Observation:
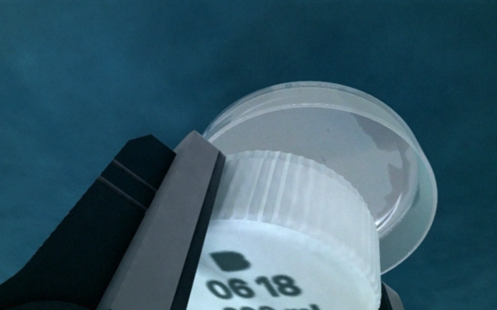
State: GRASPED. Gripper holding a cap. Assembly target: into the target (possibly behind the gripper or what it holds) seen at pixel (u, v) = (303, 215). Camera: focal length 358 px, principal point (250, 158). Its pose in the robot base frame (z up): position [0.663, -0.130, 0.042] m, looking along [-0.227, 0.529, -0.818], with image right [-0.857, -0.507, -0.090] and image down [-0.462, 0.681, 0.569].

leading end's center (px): (275, 221)
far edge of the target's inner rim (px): (301, 289)
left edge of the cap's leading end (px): (189, 211)
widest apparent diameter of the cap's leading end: 187 px
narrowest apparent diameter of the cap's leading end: 123 px
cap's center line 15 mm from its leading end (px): (261, 284)
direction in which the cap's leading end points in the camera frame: [0.22, -0.62, 0.75]
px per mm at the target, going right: 4.2
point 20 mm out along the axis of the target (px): (307, 287)
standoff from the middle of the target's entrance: 0.92 cm
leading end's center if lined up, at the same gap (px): (305, 244)
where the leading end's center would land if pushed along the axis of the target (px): (276, 193)

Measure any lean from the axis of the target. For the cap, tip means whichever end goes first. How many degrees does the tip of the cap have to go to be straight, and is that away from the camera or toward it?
4°, away from the camera

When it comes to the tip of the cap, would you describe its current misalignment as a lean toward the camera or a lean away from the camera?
Toward

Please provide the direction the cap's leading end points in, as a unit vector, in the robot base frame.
[-0.07, -0.14, -0.99]

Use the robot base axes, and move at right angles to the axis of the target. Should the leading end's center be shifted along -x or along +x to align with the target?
-x

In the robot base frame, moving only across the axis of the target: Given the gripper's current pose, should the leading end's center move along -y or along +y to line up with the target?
+y

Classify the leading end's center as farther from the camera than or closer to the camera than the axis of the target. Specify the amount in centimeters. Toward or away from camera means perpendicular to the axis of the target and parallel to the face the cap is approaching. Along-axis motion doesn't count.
closer, 0.68 cm

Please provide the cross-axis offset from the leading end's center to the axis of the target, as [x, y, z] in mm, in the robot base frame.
[-9.1, 2.0, 0.0]
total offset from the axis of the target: 0.94 cm
